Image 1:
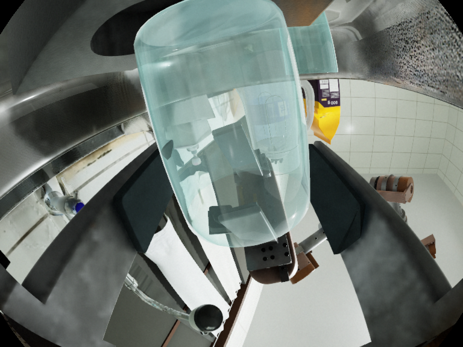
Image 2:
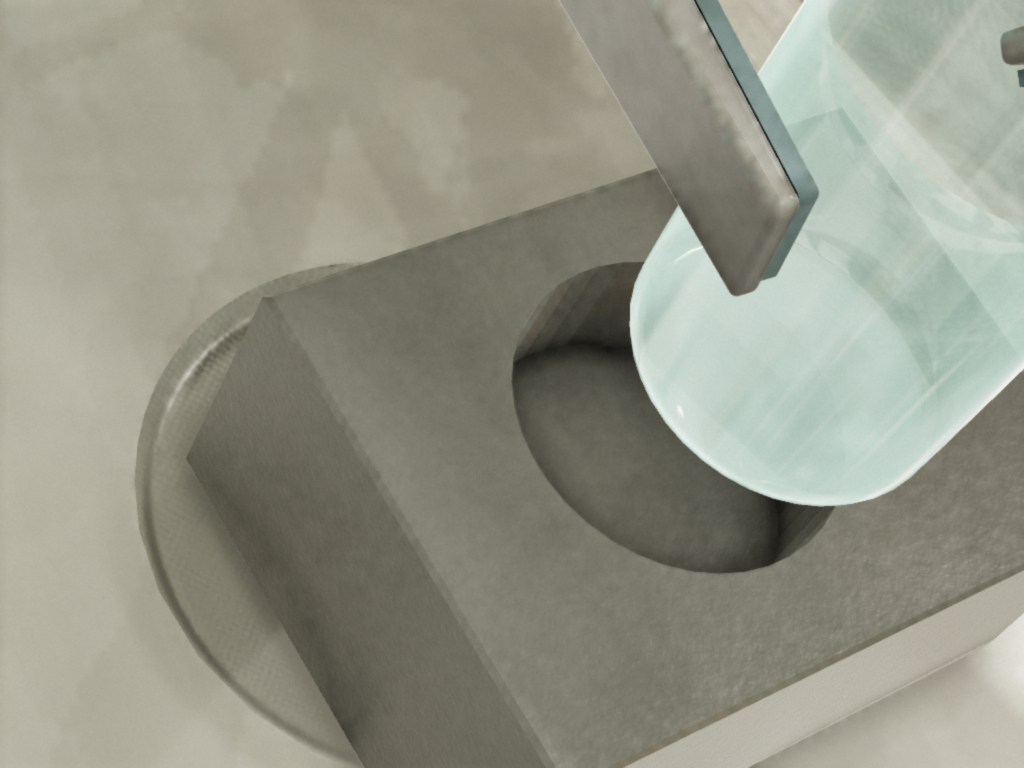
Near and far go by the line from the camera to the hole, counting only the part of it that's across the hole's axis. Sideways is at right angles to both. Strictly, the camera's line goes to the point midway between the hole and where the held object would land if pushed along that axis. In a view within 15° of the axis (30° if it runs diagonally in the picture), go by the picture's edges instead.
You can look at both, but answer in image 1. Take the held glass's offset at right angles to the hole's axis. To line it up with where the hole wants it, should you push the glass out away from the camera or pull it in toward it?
Push out

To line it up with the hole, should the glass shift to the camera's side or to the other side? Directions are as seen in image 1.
the other side

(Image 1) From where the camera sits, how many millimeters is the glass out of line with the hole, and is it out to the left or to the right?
16.0 mm, to the right
